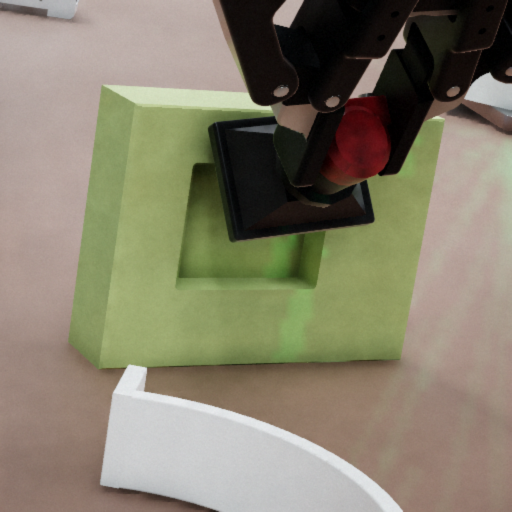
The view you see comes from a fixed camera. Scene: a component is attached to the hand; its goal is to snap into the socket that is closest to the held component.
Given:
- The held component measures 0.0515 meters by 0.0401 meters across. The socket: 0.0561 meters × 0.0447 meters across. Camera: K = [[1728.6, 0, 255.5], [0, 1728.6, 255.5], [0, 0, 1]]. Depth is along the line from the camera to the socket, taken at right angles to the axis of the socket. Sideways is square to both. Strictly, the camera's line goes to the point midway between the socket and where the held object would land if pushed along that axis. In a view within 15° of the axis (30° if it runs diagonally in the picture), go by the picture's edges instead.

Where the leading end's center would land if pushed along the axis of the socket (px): [268, 166]
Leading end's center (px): [287, 176]

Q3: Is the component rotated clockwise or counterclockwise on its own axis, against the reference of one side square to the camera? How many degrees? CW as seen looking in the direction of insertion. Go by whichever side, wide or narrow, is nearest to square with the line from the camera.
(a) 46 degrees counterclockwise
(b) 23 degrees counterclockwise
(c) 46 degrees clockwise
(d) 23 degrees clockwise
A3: d
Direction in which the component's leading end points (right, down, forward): [-0.37, 0.20, 0.91]

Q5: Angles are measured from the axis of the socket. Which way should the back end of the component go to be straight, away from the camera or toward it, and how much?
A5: Away from the camera, 20 degrees.
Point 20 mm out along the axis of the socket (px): [284, 245]

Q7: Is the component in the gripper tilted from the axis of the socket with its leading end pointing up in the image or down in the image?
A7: Down

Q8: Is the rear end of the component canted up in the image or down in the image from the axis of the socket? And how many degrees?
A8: 23 degrees up
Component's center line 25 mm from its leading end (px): [317, 158]
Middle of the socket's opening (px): [256, 228]

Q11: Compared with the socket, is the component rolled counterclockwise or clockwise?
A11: Counterclockwise
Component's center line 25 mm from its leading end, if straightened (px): [325, 197]
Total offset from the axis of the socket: 21.9 mm
